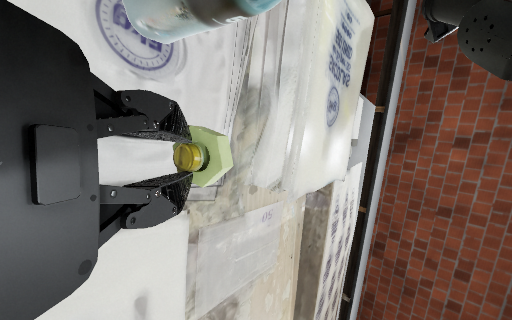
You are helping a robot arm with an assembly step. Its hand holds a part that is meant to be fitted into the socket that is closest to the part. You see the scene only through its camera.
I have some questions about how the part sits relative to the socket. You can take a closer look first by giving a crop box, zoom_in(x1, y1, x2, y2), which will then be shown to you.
zoom_in(150, 110, 250, 210)
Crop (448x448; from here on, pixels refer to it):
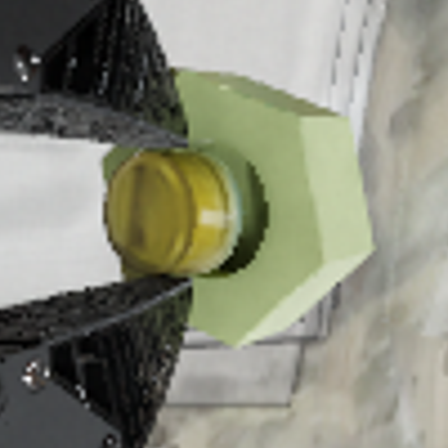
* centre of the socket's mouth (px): [207, 209]
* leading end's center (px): [193, 212]
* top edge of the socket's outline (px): [196, 139]
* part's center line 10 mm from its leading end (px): [160, 213]
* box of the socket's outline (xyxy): [149, 139, 267, 279]
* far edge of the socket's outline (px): [150, 217]
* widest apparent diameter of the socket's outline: 141 px
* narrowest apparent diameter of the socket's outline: 116 px
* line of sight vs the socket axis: 37 degrees
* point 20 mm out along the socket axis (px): [147, 218]
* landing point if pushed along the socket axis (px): [201, 211]
